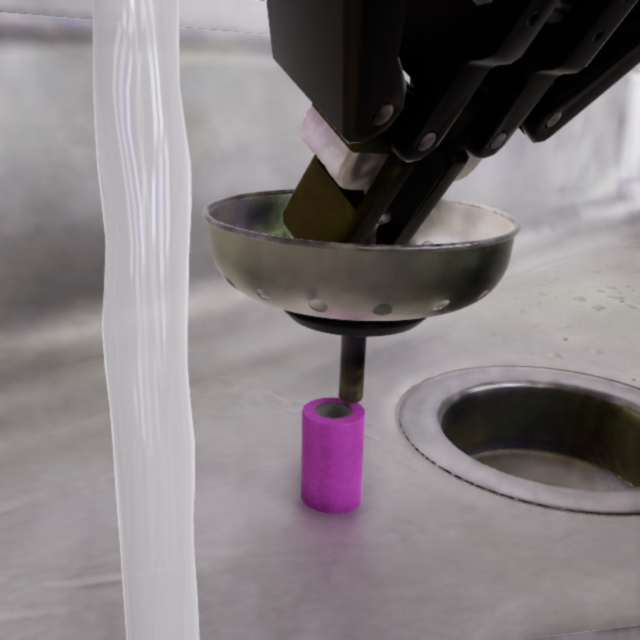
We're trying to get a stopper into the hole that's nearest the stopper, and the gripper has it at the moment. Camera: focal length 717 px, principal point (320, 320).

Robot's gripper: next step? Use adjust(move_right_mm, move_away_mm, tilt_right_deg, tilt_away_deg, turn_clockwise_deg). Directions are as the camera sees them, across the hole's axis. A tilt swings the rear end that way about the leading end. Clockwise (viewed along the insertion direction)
adjust(-4.4, -4.6, -1, 0, 0)
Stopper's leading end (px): (350, 400)
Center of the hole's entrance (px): (333, 410)
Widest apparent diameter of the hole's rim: 33 px
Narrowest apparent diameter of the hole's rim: 14 px
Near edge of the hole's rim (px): (333, 417)
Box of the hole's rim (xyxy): [317, 403, 350, 417]
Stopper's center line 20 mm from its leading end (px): (354, 331)
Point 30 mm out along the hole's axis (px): (337, 303)
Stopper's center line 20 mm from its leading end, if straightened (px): (353, 331)
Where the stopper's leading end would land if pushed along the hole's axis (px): (350, 403)
